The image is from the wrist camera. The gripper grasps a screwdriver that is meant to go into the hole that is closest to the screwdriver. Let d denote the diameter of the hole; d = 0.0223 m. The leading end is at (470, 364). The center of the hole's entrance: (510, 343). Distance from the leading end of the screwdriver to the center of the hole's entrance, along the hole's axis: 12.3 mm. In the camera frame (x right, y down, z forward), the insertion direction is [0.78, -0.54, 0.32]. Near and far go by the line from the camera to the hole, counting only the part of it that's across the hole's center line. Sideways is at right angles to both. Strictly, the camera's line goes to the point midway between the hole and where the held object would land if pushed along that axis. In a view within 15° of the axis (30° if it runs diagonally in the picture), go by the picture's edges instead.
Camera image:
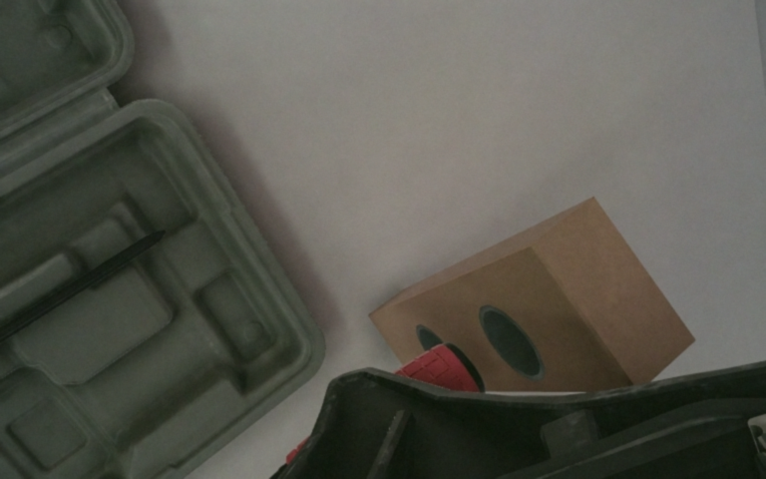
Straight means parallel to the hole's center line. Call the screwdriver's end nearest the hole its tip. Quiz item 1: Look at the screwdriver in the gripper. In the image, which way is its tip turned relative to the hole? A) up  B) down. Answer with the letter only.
B
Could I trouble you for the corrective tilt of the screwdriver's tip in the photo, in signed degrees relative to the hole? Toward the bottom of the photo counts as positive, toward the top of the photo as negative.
-2.1°
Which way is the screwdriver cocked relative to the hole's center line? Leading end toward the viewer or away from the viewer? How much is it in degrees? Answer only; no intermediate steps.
toward, 6.8 deg
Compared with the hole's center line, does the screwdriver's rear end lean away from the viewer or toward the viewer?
away
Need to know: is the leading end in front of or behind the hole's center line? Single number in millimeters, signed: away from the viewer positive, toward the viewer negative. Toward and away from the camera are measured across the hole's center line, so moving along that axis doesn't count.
2.7
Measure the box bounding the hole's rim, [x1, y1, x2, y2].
[483, 310, 539, 376]
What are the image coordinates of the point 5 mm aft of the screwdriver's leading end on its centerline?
(456, 374)
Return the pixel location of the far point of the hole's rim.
(499, 352)
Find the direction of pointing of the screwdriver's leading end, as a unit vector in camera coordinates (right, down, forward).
[0.81, -0.55, 0.20]
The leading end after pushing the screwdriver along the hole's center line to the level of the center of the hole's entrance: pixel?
(502, 338)
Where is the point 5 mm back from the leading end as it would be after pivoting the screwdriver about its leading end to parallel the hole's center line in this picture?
(456, 375)
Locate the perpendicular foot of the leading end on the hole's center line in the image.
(478, 369)
